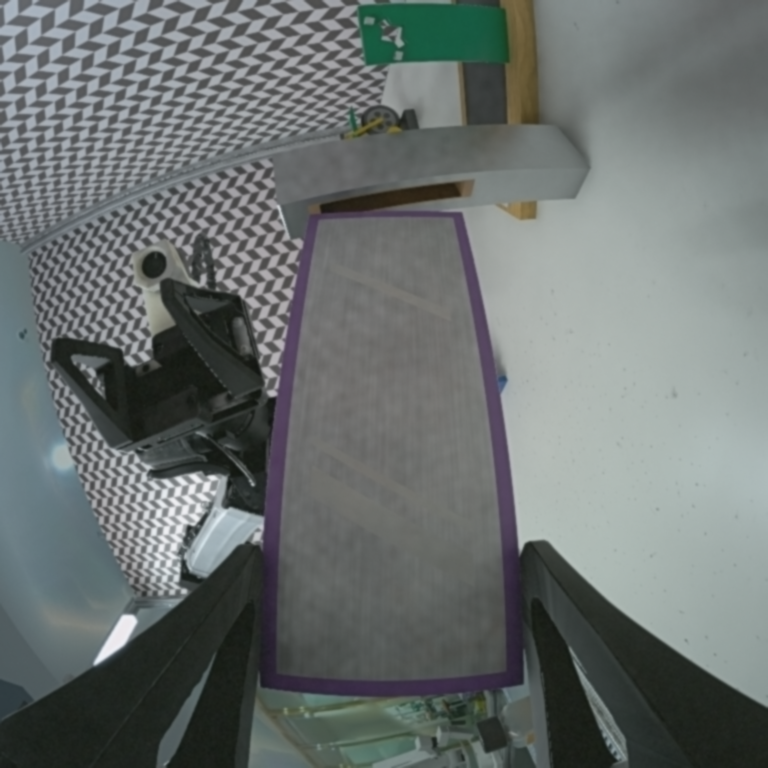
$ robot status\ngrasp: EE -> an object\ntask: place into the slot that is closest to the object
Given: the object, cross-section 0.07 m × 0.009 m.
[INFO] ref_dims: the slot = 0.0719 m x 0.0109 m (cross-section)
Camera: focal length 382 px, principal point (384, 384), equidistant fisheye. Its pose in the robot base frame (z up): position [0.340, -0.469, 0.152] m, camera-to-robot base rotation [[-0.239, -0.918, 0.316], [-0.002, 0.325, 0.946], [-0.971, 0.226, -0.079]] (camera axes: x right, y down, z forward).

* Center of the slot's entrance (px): (394, 198)
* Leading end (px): (385, 218)
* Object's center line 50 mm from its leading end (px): (387, 297)
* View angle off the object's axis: 37 degrees
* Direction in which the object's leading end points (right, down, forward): [-0.01, -0.88, 0.48]
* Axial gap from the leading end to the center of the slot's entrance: 13.0 mm
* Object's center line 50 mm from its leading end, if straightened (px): (416, 307)

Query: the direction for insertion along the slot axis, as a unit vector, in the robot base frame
[1.00, 0.00, 0.00]

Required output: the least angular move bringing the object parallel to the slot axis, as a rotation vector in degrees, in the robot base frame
[0, -13, -10]

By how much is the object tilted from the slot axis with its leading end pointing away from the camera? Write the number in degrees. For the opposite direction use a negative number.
13

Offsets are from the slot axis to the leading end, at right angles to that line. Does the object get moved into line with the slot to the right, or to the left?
right

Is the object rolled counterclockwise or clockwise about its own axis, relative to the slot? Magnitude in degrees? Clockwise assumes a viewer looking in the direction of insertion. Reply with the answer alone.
Clockwise, 1 degree

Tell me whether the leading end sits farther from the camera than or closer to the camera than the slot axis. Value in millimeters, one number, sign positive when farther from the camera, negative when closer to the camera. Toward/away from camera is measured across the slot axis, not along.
-2.3

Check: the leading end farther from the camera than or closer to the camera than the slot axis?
Closer

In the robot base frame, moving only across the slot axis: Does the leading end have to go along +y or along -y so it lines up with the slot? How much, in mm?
+y, 0.4 mm

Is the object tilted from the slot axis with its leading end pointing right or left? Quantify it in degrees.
Right, 10 degrees
